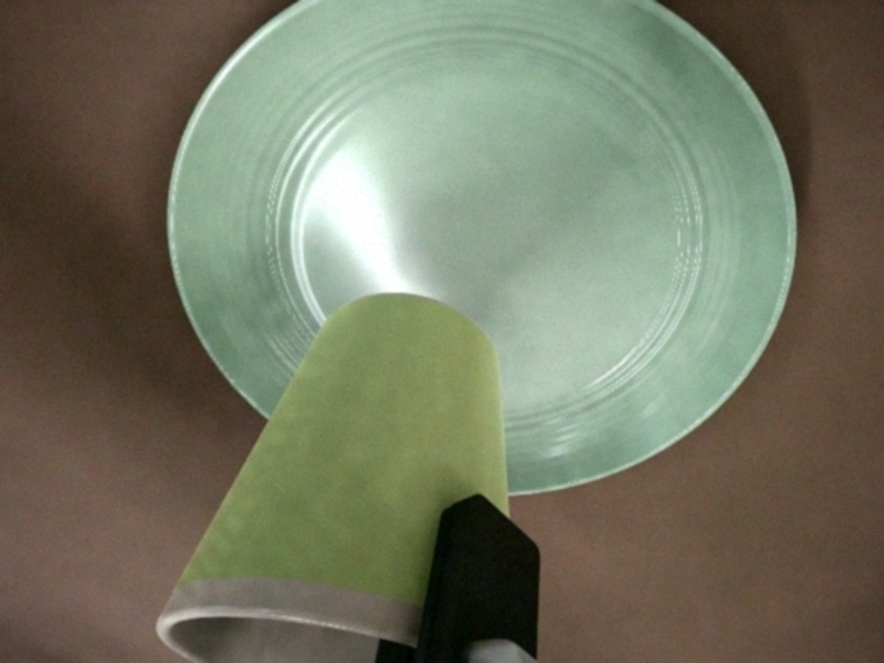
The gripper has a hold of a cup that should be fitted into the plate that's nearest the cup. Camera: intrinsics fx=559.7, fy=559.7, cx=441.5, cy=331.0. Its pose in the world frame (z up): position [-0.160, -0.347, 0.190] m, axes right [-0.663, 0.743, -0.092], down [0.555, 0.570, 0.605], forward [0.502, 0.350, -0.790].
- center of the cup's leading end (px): (409, 353)
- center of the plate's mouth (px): (466, 312)
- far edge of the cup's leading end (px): (404, 403)
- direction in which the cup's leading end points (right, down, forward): [0.13, -0.73, 0.67]
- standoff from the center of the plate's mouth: 16.8 mm
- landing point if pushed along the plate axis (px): (416, 322)
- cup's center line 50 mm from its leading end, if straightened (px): (382, 481)

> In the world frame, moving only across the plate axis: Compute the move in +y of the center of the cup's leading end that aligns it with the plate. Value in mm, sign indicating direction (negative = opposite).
9.0

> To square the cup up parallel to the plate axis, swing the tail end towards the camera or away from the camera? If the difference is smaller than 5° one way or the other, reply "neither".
towards

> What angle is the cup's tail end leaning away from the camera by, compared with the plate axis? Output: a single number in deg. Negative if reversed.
9.9

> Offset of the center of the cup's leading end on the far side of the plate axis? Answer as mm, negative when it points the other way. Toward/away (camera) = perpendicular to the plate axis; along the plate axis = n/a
7.4

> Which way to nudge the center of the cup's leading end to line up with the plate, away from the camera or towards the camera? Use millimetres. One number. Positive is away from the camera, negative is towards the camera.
-7.4

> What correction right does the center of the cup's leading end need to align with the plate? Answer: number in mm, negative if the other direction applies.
16.0

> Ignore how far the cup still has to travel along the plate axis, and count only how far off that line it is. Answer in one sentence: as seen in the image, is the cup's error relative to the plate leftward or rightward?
Its error is leftward.

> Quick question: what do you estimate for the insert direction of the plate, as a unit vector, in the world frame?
[0.00, 0.00, -1.00]

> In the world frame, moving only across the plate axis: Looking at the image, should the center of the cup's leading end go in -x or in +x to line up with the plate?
-x

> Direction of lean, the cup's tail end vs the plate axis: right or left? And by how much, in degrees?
left, 1.2°

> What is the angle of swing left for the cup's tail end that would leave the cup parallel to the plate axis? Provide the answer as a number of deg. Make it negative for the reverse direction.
-1.2

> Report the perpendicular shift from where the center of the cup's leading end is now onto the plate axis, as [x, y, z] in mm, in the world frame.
[-15.2, 9.0, 0.0]
